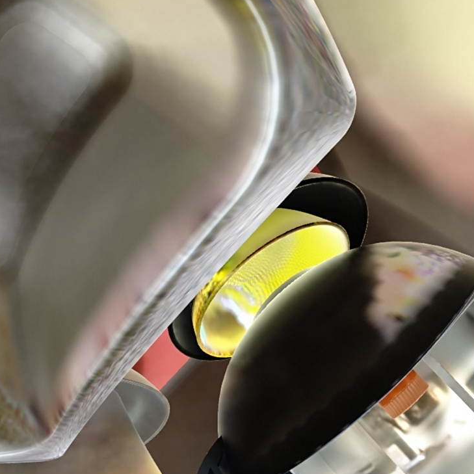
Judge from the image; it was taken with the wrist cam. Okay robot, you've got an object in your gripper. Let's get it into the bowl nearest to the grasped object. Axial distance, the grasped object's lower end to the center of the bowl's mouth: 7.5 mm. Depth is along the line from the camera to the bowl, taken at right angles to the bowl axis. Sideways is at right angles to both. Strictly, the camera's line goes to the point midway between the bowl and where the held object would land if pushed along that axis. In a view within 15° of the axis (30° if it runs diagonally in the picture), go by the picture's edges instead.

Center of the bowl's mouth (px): (280, 298)
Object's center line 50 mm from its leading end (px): (349, 365)
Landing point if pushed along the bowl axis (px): (285, 297)
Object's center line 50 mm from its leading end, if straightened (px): (348, 367)
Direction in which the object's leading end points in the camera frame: [-0.60, -0.60, 0.54]

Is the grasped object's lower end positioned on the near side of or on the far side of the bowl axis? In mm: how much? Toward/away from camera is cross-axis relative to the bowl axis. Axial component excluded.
Far side, 3.7 mm

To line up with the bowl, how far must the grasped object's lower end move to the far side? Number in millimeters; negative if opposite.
-3.7
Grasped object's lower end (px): (293, 305)

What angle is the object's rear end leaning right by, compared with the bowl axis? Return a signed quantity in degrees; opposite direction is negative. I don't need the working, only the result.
+1.3
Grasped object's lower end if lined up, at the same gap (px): (287, 307)
